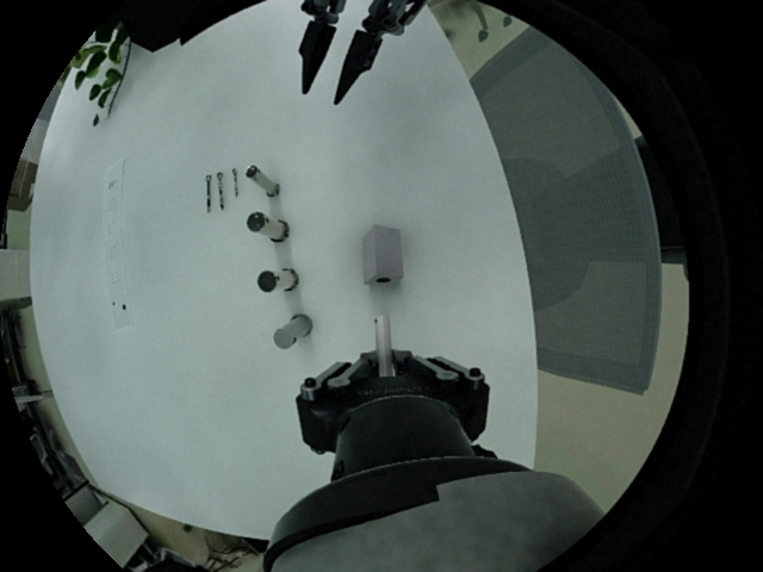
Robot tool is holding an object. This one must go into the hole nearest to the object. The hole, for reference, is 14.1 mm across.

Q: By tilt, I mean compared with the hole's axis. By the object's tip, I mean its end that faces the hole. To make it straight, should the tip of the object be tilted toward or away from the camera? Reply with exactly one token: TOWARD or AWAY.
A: TOWARD
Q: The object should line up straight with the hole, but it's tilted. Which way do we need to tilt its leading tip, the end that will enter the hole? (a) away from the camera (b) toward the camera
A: b
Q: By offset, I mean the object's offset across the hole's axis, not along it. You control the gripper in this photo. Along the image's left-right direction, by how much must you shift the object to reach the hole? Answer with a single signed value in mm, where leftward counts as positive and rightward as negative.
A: -2.9 mm
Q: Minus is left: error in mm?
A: -2.9 mm
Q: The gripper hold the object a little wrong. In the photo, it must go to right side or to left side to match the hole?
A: Right side
